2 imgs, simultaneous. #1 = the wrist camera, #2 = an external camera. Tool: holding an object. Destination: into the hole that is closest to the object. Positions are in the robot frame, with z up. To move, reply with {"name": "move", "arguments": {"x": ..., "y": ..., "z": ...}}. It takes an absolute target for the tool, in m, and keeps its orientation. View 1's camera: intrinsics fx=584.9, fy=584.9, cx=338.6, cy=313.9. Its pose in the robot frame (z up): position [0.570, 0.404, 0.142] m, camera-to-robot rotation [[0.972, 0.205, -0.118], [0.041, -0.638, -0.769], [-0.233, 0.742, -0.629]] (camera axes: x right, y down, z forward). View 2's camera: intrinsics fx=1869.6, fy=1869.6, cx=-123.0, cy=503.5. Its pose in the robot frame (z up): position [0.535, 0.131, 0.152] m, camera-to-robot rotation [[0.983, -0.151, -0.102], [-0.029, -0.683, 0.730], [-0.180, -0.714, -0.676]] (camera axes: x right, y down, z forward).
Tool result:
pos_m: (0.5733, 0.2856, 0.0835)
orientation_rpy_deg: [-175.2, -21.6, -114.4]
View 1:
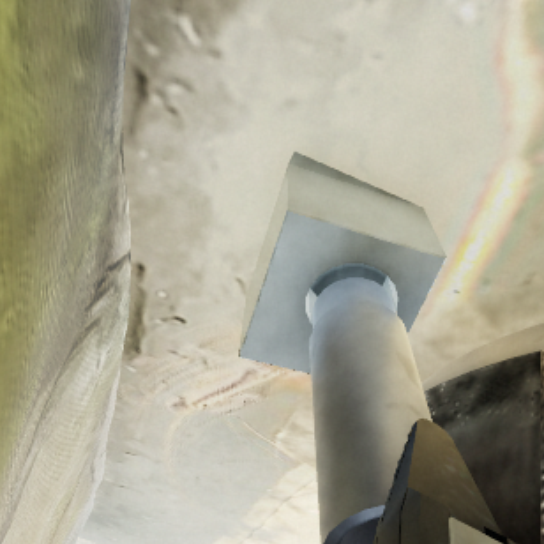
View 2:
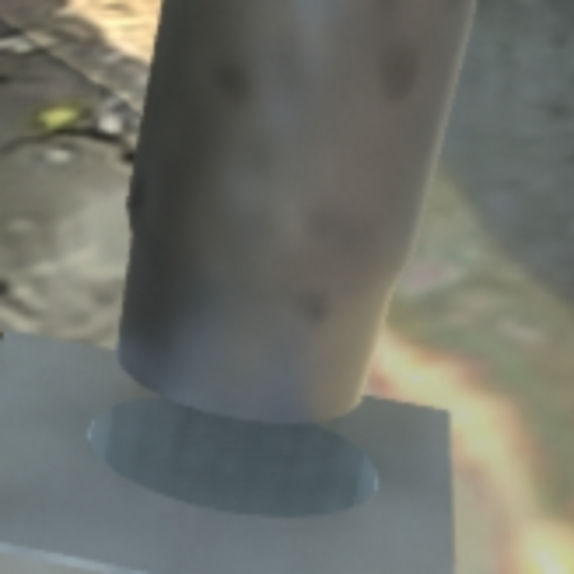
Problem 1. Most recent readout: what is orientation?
[-175.2, -21.6, -114.4]

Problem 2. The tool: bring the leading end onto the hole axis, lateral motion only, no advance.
{"name": "move", "arguments": {"x": 0.5738, "y": 0.2836, "z": 0.0840}}

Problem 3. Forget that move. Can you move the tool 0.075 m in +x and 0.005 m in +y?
{"name": "move", "arguments": {"x": 0.6483, "y": 0.2906, "z": 0.0835}}
